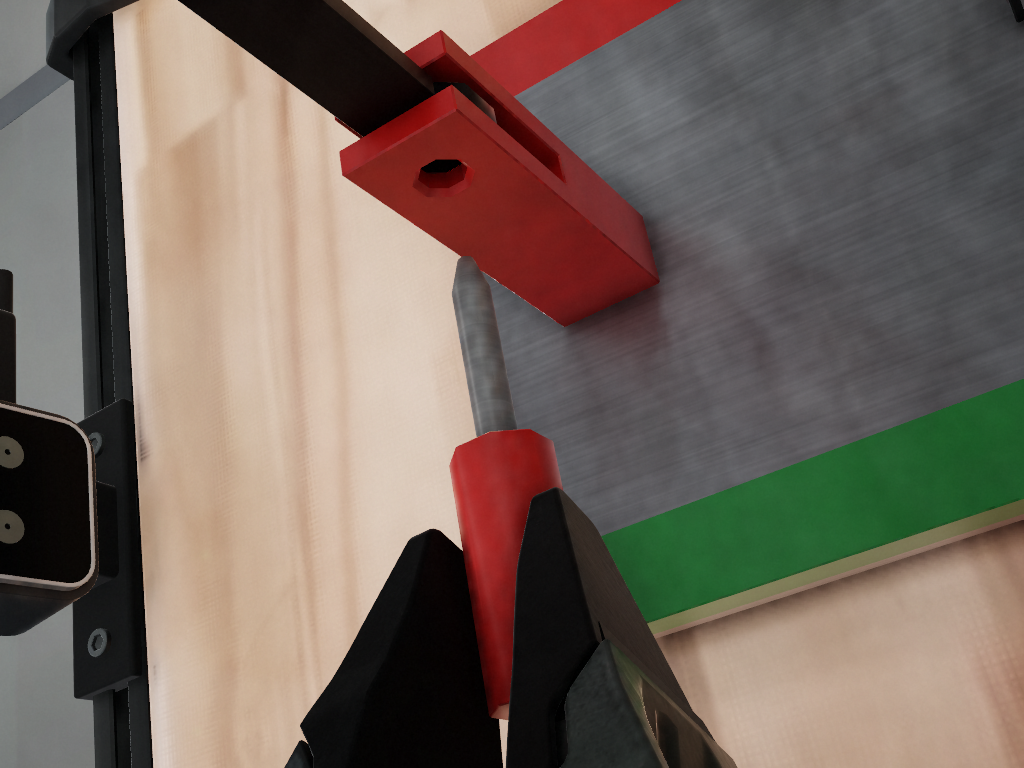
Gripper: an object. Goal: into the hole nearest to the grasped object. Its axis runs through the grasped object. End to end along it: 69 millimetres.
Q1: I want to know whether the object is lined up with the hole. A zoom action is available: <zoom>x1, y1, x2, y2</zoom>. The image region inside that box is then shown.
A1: <zoom>250, 50, 620, 420</zoom>
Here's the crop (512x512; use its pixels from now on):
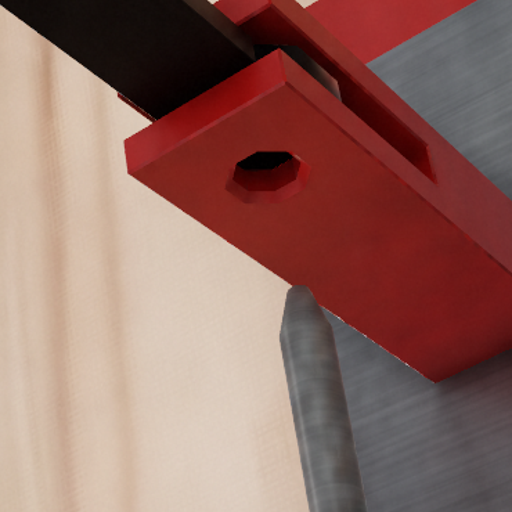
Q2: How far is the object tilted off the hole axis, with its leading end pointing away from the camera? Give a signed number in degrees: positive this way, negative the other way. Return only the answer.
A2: +1
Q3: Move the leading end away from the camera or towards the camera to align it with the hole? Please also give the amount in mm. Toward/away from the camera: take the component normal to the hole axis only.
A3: 1.6 mm towards
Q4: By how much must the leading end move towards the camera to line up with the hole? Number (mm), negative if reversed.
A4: +1.6
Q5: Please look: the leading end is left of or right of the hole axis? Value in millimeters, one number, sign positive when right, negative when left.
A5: +1.1
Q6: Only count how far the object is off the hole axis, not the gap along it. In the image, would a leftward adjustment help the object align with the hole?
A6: Yes
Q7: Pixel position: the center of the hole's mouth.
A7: (267, 177)
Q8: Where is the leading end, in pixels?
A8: (297, 289)
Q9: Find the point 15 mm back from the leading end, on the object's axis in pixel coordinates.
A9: (319, 404)
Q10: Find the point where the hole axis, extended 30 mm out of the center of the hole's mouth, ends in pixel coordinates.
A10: (308, 403)
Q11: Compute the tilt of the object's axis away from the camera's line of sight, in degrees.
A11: 56
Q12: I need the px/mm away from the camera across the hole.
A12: 5.4
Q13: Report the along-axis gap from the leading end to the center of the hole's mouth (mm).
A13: 14.6
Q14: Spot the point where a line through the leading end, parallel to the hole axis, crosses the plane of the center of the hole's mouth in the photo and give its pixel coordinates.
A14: (278, 184)
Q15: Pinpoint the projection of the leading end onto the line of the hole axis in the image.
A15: (286, 283)
